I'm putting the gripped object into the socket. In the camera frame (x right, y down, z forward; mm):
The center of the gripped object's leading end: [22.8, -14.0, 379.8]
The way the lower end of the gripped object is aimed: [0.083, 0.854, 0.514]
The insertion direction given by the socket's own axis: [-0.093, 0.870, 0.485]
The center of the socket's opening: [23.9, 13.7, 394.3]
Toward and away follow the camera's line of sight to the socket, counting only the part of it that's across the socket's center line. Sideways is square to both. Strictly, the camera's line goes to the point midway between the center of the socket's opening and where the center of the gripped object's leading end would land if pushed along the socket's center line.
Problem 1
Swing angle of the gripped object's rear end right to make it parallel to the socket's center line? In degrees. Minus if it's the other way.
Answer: 10
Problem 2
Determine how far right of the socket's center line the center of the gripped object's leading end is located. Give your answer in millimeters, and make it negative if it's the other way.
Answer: -4
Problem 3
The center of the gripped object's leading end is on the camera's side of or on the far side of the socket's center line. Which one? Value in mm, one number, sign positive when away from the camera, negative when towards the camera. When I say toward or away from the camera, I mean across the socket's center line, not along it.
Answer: 0
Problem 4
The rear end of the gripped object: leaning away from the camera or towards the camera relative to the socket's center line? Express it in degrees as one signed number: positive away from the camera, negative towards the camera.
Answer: -3
